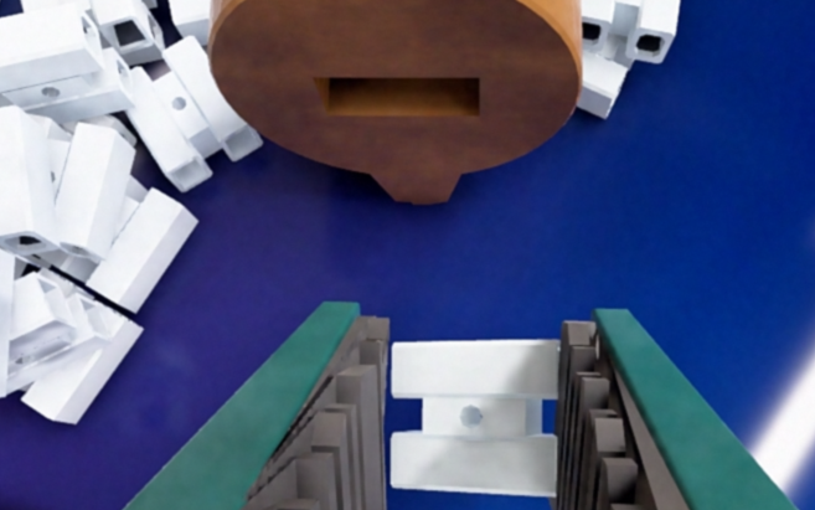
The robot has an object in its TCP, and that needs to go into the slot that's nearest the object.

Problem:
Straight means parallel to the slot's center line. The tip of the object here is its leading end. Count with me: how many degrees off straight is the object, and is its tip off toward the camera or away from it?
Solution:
8 degrees, toward the camera.
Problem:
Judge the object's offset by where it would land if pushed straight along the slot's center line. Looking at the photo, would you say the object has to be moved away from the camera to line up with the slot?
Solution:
Yes
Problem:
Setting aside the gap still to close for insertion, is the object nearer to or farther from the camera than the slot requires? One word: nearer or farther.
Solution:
nearer
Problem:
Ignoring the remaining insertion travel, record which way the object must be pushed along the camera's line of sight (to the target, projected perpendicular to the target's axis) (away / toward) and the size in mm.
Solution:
Away, 6.0 mm
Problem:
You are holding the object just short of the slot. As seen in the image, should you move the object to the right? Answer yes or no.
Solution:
No
